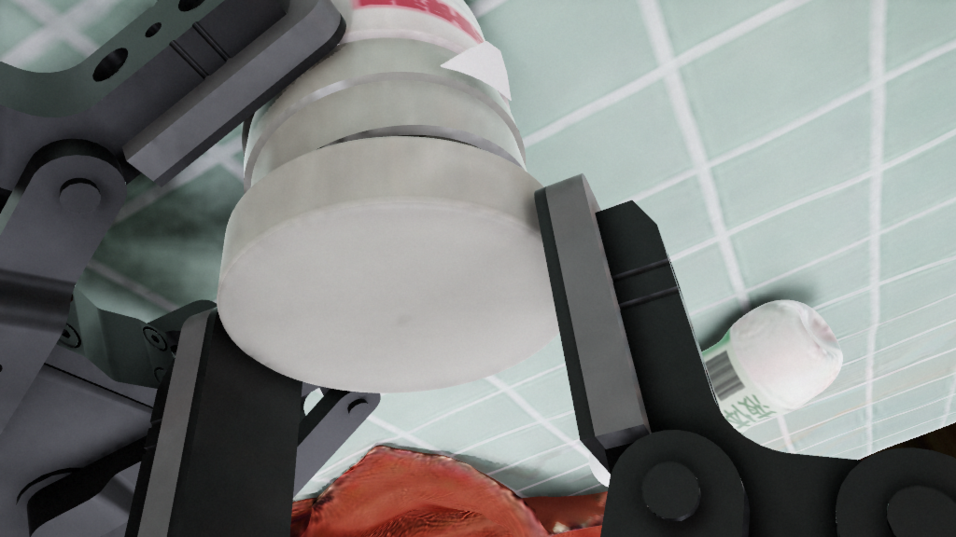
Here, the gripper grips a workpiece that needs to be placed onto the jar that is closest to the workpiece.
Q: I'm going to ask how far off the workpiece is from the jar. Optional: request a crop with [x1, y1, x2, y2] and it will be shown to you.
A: [80, 0, 550, 470]
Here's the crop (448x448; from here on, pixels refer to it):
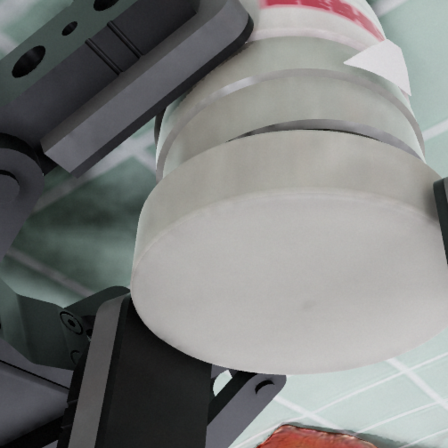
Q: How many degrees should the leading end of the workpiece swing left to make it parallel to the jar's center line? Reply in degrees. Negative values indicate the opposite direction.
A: 7
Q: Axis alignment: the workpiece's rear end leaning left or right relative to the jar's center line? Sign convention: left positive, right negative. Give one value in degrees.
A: 7
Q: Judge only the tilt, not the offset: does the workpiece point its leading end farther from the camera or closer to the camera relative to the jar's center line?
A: closer
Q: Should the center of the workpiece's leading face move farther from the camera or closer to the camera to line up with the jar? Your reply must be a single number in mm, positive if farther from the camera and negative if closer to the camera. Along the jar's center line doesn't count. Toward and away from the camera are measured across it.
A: -1
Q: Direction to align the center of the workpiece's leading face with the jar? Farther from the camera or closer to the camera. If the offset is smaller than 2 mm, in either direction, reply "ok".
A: ok
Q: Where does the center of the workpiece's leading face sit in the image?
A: (305, 245)
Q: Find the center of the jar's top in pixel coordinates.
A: (305, 224)
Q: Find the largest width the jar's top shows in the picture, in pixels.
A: 272 px
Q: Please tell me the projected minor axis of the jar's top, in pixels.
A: 178 px
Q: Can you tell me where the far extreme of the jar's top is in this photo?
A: (319, 298)
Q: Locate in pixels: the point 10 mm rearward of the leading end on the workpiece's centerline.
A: (307, 295)
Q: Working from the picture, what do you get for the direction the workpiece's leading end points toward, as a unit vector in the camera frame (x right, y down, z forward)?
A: [-0.10, -0.81, 0.58]
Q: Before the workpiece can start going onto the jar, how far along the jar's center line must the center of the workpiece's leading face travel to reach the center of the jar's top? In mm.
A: 4 mm
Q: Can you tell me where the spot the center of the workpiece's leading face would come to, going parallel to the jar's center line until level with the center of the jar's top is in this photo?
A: (302, 227)
